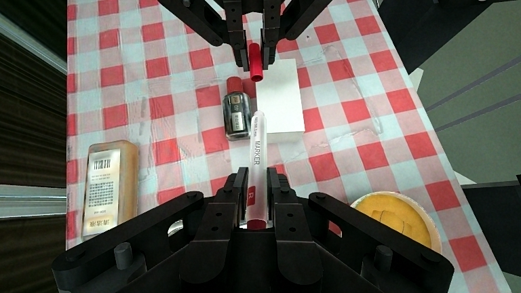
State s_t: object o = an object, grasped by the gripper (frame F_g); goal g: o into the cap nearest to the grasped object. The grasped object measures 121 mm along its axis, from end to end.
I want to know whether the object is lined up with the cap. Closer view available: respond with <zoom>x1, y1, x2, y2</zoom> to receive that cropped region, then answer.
<zoom>220, 40, 320, 140</zoom>
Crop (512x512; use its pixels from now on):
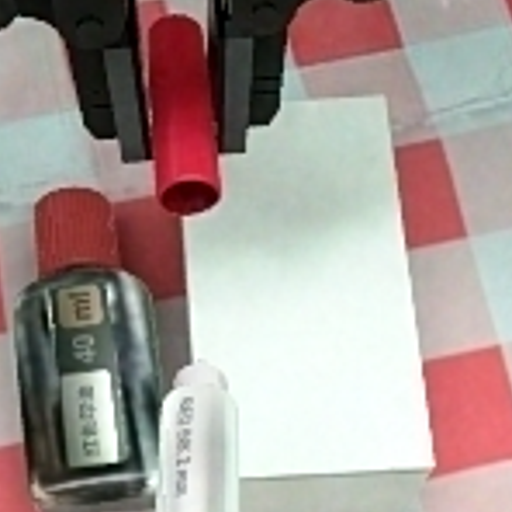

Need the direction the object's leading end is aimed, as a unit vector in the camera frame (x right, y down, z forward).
[0.01, -0.76, 0.65]

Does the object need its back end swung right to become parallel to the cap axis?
yes

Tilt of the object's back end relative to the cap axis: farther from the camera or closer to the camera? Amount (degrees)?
26 degrees closer

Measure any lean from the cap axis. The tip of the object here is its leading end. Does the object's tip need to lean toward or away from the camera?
It needs to lean toward the camera.

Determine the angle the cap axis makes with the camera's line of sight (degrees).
57

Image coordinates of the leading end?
(201, 361)

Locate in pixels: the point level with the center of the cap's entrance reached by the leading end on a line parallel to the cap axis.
(187, 198)

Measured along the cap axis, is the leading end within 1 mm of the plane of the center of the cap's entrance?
no

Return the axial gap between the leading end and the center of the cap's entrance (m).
0.0368

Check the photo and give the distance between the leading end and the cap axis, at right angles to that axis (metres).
0.0005
